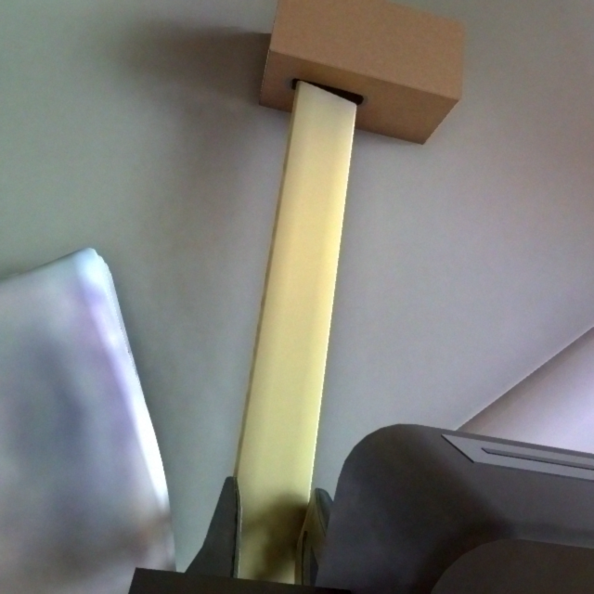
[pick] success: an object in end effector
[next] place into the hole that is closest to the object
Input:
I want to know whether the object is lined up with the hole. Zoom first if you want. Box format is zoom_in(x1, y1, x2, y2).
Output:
zoom_in(170, 20, 430, 280)
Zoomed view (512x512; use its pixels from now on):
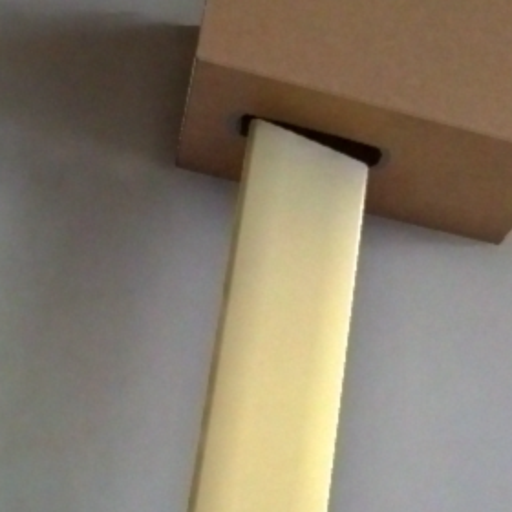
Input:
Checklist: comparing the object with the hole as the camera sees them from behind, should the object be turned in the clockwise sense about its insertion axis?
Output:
No
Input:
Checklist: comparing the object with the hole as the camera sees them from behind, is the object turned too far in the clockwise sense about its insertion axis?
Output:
Yes
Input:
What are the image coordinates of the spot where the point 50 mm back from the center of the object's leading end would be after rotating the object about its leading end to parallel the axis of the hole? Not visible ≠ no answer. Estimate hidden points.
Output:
(278, 371)
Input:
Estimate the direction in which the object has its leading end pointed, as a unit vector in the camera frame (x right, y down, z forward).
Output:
[0.13, -0.95, 0.28]
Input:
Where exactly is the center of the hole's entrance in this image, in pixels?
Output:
(309, 141)
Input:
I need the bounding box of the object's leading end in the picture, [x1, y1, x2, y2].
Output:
[252, 119, 365, 170]
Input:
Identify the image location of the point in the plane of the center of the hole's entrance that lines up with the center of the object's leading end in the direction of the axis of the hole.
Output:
(311, 136)
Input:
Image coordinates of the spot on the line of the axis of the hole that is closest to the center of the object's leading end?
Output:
(307, 151)
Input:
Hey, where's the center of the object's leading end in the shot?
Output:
(310, 145)
